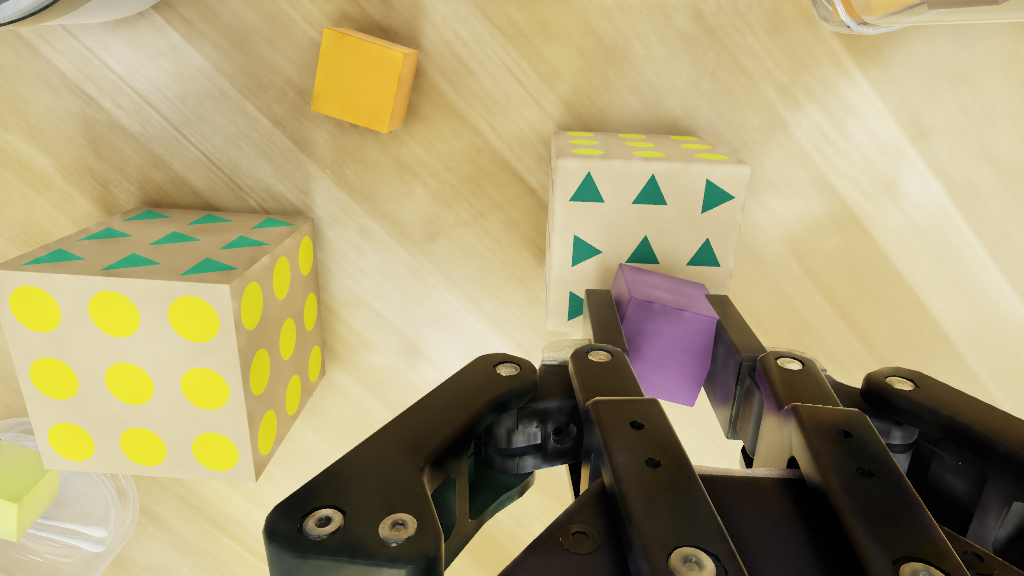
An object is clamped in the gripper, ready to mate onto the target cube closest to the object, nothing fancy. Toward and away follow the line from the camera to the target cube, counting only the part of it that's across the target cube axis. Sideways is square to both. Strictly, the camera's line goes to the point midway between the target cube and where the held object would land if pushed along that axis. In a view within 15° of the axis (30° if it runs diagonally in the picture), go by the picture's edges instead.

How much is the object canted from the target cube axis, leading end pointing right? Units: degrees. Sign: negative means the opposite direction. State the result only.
0

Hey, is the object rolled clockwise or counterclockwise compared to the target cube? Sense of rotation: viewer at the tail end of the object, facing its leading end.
Clockwise

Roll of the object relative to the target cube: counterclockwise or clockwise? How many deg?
12° clockwise

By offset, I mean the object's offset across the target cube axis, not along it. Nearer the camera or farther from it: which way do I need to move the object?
Nearer the camera.

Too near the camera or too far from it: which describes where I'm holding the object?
Too far from it.

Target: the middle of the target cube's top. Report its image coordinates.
(643, 254)

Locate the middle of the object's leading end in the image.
(647, 313)

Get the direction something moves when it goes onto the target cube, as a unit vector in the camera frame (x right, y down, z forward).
[0.04, -0.38, 0.93]

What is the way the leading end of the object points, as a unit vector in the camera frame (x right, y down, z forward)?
[0.05, -0.37, 0.93]

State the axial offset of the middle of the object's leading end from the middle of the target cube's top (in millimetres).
7.2

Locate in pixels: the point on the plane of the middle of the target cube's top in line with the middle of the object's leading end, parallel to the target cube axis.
(643, 303)
